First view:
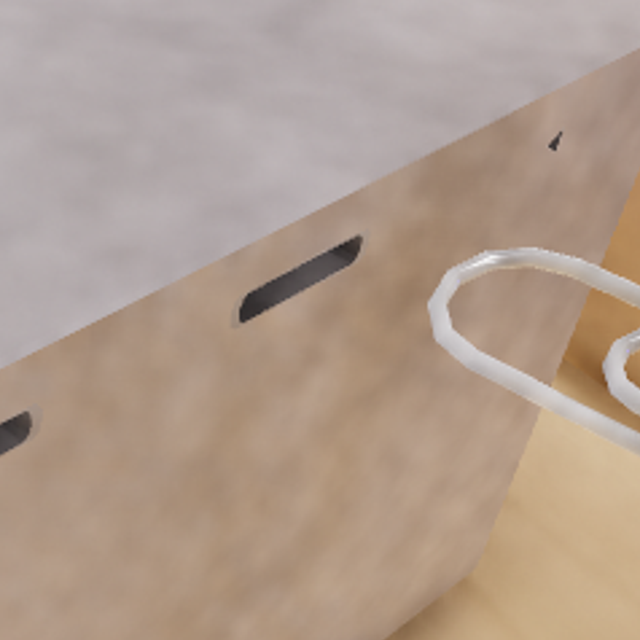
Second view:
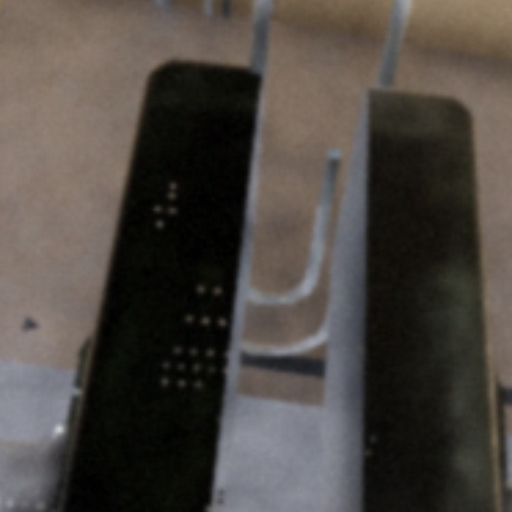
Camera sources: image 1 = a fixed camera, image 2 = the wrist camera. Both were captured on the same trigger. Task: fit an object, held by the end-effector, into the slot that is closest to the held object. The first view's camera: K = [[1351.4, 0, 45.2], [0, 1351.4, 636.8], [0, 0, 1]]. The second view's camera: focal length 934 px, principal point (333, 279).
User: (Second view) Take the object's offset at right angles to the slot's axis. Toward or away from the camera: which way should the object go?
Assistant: Away from the camera

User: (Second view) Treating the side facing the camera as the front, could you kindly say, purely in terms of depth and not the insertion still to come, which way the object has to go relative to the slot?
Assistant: Toward the back

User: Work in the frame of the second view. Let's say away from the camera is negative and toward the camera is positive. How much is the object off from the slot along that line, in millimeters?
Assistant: +3.6 mm

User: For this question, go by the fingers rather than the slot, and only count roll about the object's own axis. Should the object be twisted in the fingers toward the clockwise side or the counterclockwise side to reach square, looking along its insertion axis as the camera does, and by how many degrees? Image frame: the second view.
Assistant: the clockwise side, 8.4 degrees

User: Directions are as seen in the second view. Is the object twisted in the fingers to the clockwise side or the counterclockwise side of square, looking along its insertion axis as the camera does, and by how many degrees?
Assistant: the counterclockwise side, 8.4 degrees

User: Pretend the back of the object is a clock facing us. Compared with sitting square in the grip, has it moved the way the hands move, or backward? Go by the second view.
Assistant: It has moved backward, 8.4°.

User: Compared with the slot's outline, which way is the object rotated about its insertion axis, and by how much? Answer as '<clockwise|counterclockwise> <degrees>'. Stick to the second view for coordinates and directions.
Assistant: counterclockwise 11.9

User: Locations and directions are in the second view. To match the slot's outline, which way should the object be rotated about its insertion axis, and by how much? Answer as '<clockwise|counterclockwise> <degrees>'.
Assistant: clockwise 11.9

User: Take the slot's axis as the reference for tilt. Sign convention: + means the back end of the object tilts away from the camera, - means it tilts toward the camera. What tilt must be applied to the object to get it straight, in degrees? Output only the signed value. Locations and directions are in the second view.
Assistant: +2.4

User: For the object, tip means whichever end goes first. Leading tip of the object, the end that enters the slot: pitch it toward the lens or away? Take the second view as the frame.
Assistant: Toward the lens

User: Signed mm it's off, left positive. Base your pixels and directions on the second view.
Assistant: 1.9 mm

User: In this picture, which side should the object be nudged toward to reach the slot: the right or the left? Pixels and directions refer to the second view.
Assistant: It should be nudged toward the right.
